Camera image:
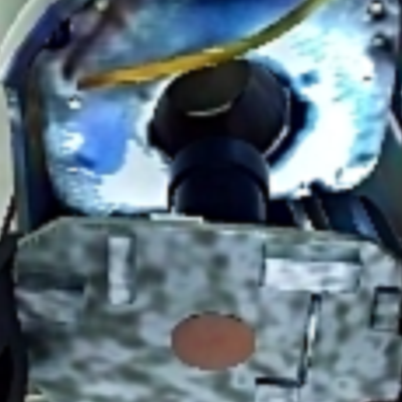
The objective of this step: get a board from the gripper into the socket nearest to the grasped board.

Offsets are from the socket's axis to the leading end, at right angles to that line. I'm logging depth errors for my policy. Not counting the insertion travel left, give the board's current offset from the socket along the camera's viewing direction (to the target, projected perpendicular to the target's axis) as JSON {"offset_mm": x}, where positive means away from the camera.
{"offset_mm": 2}
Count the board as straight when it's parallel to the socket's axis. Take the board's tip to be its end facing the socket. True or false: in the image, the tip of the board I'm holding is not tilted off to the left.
True
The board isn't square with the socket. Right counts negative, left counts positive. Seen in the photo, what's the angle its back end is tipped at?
13°
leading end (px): [219, 174]
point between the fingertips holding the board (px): [216, 270]
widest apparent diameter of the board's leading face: 101 px
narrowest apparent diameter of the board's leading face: 77 px
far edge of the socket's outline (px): [240, 172]
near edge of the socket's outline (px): [203, 62]
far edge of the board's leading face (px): [232, 211]
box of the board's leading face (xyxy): [169, 134, 270, 211]
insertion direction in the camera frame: [-0.19, -0.55, 0.82]
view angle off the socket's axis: 36 degrees
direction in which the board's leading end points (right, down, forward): [0.04, -0.59, 0.80]
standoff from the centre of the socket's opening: 11 mm
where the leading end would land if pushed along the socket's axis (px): [207, 136]
